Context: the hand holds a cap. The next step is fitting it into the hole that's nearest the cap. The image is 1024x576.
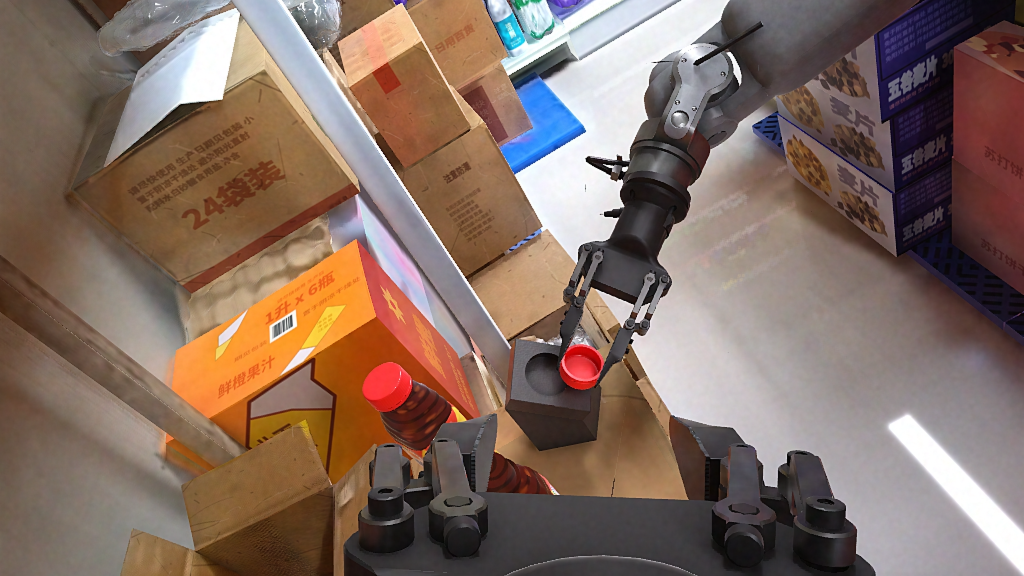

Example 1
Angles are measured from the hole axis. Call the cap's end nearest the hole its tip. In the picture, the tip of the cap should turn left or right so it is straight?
left

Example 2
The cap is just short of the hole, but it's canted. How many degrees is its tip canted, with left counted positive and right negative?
-5°

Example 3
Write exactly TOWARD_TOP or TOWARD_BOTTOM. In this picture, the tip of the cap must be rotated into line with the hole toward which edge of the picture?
TOWARD_TOP

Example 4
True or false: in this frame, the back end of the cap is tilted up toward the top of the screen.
True

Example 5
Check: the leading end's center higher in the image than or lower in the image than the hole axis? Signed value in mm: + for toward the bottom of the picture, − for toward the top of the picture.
+3.4
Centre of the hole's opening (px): (547, 373)
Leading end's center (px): (579, 372)
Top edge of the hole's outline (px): (547, 352)
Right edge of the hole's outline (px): (569, 375)
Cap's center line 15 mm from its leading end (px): (582, 363)
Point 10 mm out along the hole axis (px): (550, 370)
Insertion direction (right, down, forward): [-0.19, 0.47, 0.86]
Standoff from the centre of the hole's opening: 18.5 mm
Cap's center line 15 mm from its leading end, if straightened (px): (584, 366)
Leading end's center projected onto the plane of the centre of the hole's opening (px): (574, 379)
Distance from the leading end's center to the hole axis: 26.6 mm
